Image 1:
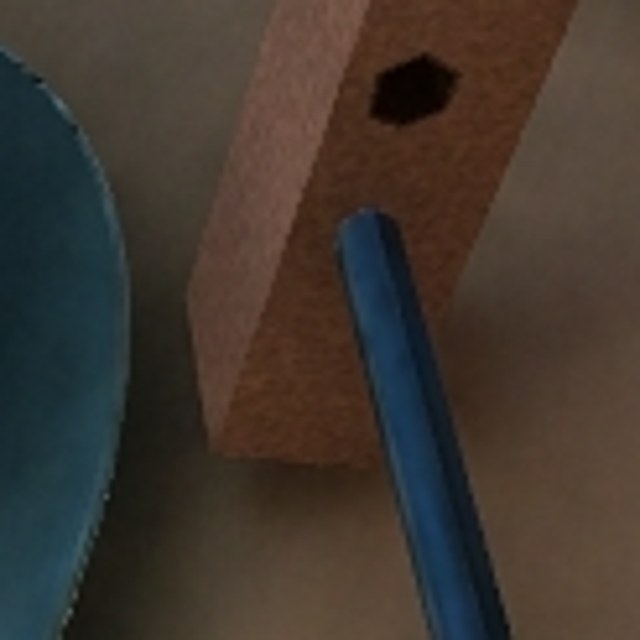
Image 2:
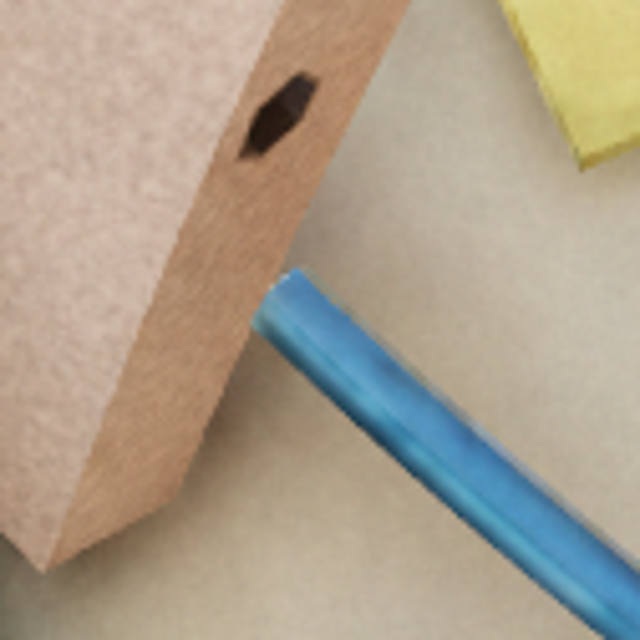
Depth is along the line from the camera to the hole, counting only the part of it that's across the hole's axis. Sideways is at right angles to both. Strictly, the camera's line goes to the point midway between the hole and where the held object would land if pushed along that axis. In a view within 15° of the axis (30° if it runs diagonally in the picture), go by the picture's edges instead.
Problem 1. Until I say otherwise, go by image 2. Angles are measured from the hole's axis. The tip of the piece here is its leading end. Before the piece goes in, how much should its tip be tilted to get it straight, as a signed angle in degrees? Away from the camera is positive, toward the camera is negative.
+6°

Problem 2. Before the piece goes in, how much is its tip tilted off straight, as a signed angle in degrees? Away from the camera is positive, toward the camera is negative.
-6°

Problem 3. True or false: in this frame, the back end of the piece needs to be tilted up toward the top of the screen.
True

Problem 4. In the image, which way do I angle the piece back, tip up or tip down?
Tip down

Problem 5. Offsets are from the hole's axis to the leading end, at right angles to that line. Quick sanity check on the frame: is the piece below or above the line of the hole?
Below

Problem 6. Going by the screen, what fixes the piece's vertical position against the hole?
Bring it higher

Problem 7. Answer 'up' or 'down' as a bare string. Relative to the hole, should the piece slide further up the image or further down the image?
up
